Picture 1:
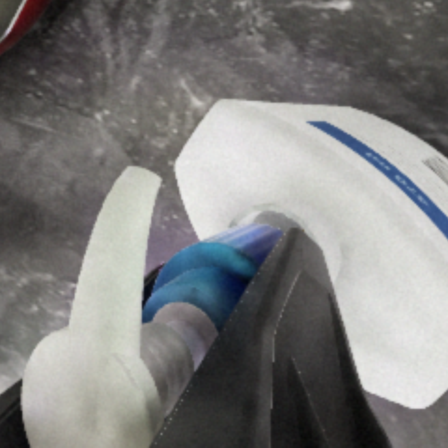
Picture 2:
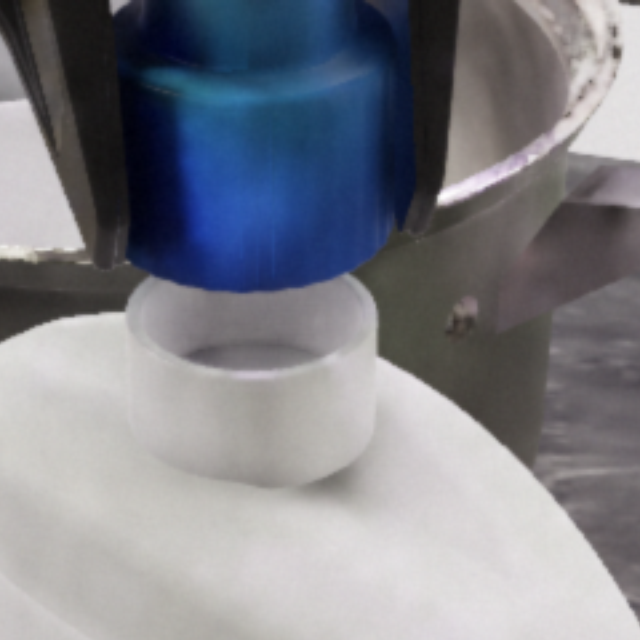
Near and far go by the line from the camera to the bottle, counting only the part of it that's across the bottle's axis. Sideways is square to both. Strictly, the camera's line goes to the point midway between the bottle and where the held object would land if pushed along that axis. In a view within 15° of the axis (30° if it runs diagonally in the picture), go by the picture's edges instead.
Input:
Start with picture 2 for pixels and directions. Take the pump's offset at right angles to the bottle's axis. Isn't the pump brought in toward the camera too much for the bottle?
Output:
No
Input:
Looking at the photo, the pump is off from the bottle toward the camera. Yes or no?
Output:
No
